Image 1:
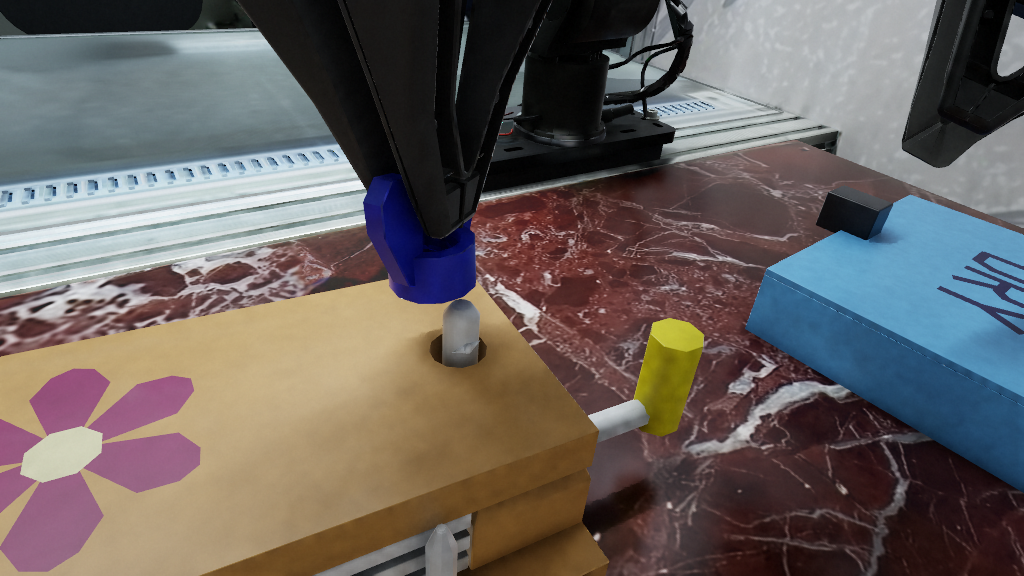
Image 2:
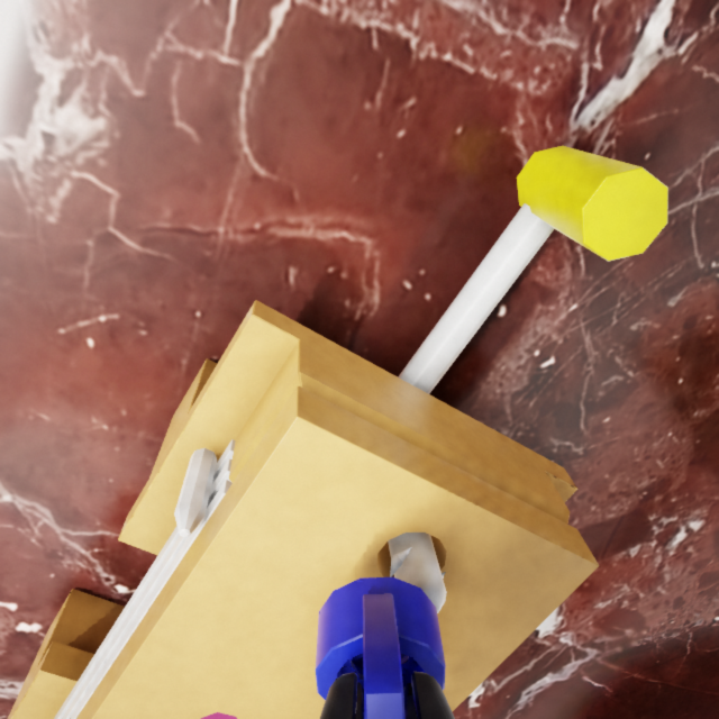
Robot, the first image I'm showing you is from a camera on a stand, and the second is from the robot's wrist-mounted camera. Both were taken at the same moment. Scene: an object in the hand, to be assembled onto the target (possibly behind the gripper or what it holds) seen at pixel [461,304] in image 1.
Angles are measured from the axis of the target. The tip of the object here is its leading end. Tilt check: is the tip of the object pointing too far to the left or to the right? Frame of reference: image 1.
right

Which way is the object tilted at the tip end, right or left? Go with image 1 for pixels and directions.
Right

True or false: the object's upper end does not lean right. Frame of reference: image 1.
true

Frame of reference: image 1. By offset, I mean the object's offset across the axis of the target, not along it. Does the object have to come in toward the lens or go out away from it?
in

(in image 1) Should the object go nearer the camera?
Yes

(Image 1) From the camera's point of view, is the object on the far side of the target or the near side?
The far side

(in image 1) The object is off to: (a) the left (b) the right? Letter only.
a

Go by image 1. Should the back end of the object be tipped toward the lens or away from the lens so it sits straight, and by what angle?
Toward the lens, 3°

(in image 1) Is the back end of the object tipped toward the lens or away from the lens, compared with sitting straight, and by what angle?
Away from the lens, 3°

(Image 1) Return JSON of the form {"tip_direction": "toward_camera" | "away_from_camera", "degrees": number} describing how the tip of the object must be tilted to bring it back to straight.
{"tip_direction": "away_from_camera", "degrees": 3}
